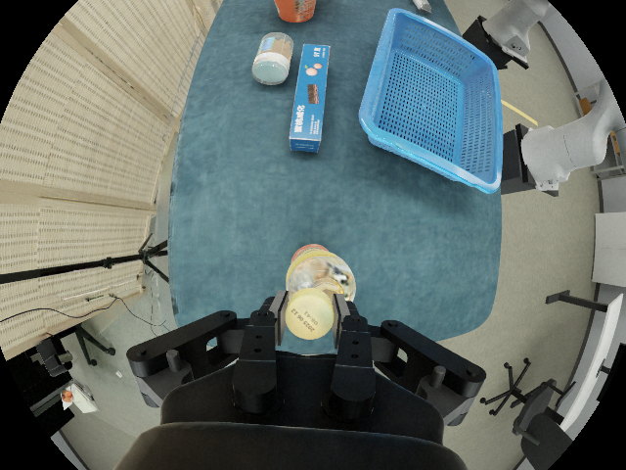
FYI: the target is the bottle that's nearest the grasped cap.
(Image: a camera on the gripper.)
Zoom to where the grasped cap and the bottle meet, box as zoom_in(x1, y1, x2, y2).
zoom_in(270, 240, 390, 360)
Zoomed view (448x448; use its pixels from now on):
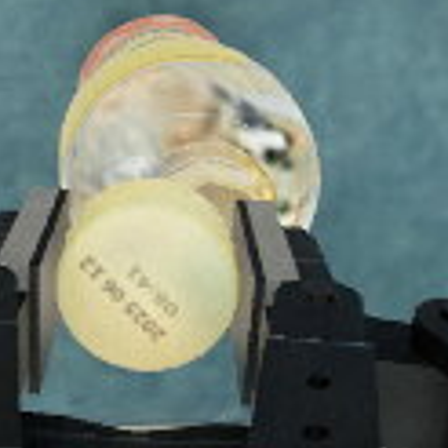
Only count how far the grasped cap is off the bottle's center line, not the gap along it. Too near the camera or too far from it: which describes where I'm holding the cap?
Too near the camera.
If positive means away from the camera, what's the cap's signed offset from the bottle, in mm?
-4 mm
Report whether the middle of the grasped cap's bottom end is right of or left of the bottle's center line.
Left
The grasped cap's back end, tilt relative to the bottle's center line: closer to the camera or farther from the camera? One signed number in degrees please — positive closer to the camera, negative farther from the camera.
1.3
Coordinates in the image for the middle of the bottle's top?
(212, 235)
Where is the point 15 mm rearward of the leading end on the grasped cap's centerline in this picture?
(146, 288)
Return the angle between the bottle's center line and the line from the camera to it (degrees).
18.9°
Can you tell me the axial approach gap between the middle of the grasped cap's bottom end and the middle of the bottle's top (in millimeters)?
16 mm
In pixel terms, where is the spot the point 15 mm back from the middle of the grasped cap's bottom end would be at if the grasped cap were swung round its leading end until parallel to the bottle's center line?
(152, 289)
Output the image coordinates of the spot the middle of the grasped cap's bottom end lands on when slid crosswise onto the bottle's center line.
(222, 261)
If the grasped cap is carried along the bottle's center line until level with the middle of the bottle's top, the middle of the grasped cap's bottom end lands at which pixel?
(145, 233)
